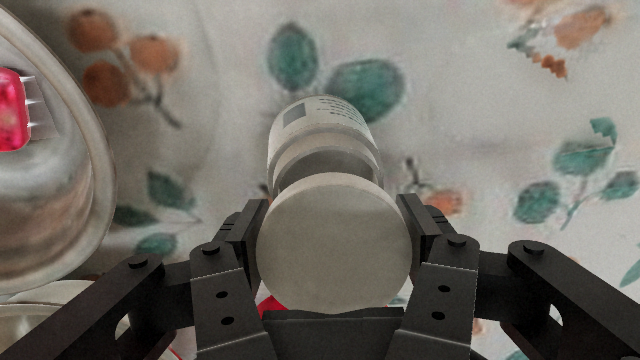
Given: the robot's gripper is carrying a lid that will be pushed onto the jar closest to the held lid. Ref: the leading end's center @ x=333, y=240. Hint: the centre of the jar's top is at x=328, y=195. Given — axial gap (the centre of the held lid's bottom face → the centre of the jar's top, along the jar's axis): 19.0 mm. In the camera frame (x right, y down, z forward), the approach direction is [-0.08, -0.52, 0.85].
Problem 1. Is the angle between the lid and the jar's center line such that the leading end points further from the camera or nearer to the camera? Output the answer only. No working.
further
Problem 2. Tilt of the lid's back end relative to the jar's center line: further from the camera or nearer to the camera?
nearer
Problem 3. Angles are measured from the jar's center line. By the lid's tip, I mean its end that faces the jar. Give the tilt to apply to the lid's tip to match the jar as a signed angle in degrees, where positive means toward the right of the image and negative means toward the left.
-4°
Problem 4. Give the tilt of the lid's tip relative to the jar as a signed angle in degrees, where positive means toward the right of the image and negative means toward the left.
+4°
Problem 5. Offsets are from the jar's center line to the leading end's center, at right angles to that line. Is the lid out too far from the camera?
Yes
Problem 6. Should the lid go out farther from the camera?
No
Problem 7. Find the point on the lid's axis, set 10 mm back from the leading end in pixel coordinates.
x=333, y=255
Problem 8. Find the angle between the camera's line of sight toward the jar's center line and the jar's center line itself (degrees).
34 degrees
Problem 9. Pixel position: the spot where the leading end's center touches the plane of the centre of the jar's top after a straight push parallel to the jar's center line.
x=328, y=209
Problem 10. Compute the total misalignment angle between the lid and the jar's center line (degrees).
14 degrees
